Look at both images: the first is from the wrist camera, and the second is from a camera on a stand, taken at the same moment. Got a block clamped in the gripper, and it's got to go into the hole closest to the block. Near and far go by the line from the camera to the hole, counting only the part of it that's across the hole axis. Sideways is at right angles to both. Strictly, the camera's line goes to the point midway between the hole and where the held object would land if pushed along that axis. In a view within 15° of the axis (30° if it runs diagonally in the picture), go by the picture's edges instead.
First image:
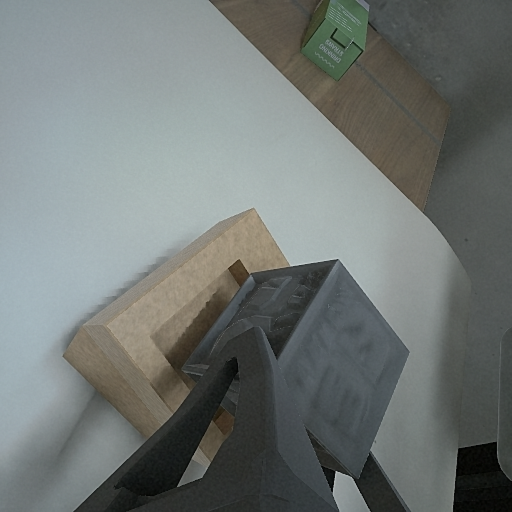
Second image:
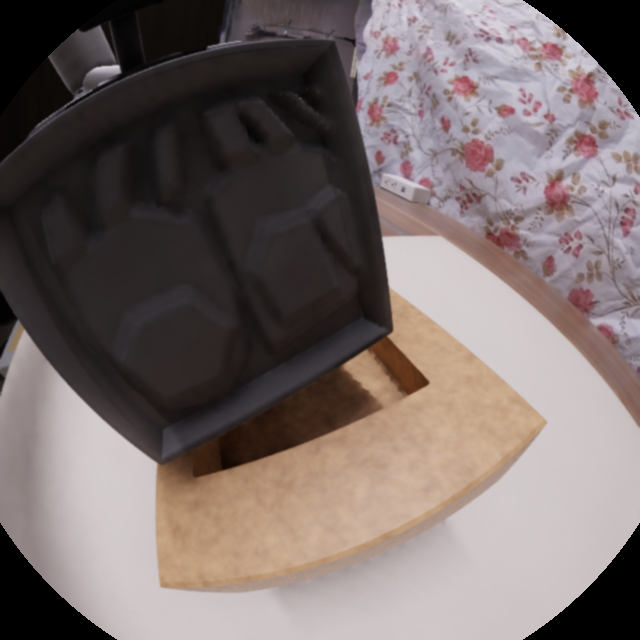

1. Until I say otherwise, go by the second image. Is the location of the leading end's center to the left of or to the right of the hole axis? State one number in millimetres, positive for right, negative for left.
-8
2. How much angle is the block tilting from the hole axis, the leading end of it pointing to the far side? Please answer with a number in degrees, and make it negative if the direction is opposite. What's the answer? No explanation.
1
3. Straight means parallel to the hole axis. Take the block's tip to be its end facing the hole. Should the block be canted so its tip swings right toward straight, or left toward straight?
Left
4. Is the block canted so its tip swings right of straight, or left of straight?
Right
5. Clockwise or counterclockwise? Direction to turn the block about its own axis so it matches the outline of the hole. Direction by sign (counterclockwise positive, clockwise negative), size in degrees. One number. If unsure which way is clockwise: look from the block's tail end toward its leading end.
-11
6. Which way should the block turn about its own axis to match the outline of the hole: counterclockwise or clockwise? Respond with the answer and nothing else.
clockwise
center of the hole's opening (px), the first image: (232, 343)
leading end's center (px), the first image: (256, 356)
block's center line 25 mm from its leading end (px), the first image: (293, 360)
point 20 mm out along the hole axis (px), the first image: (256, 344)
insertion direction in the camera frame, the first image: [-0.57, 0.14, 0.81]
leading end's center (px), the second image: (241, 334)
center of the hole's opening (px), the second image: (282, 357)
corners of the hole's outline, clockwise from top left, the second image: (198, 338), (337, 285), (431, 383), (193, 478)
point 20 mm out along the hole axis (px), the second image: (258, 298)
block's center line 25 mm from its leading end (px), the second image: (197, 247)
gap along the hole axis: 12 mm
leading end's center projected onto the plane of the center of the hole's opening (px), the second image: (258, 368)
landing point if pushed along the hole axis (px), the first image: (241, 354)
